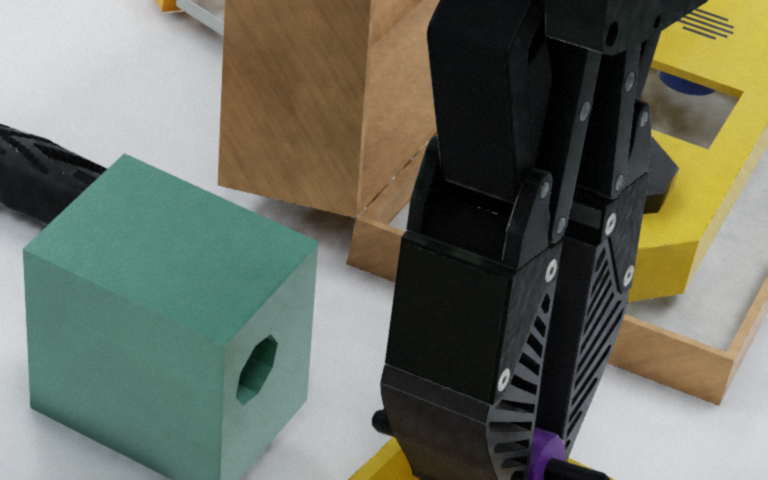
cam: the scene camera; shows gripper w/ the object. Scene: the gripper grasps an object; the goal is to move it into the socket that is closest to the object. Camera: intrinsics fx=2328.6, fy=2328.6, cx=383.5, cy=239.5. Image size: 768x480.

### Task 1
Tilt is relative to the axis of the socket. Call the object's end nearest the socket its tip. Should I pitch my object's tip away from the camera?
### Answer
No.
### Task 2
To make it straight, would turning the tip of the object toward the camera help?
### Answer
Yes
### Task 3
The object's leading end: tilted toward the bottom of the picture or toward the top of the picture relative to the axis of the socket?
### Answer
Down
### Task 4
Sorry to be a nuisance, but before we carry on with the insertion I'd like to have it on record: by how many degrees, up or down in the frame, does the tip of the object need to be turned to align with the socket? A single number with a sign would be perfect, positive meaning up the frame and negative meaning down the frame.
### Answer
+8°
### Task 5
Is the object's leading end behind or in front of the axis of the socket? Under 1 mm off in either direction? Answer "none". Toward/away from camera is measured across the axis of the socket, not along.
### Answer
Behind
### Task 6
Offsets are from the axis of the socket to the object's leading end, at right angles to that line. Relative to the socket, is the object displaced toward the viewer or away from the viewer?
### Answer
Away from the viewer
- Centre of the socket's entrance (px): (256, 369)
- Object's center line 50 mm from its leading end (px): (561, 473)
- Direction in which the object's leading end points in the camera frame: [-0.86, -0.22, 0.47]
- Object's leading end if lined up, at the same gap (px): (370, 424)
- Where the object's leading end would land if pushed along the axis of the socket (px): (262, 364)
